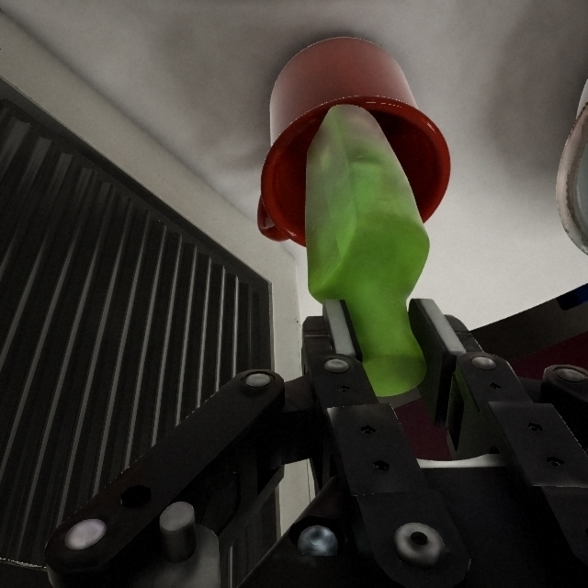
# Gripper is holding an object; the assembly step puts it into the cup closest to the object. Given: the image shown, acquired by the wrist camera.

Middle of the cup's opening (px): (355,188)
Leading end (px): (341,138)
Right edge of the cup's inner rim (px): (442,167)
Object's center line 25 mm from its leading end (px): (348,172)
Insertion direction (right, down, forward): [-0.06, -0.75, 0.66]
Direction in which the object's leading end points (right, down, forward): [-0.05, -0.73, 0.68]
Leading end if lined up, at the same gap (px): (358,199)
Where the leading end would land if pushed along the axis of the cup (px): (339,127)
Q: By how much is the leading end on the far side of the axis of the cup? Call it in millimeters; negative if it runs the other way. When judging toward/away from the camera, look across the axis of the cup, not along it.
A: -34.6
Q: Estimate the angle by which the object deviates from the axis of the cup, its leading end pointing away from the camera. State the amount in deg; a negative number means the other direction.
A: 1
